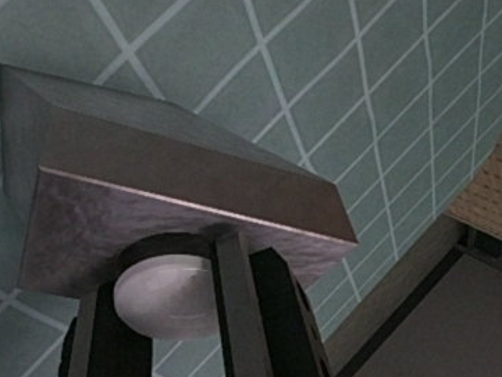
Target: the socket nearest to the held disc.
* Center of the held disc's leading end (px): (177,279)
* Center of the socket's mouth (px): (174,270)
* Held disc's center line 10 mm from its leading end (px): (177,314)
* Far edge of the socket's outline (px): (176,301)
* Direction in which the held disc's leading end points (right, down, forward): [0.03, -0.70, 0.71]
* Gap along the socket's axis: 4.5 mm
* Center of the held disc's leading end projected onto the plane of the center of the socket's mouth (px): (176,264)
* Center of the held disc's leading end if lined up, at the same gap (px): (175,285)
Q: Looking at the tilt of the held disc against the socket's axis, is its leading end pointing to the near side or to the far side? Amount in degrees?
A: Far side, 5 deg
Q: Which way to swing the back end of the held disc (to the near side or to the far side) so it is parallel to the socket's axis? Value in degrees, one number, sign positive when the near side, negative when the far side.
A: -5
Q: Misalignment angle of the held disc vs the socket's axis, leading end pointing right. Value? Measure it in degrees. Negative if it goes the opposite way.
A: +1
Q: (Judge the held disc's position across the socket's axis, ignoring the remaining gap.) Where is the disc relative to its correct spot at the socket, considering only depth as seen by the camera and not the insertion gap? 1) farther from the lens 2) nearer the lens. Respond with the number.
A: 2
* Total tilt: 6 deg
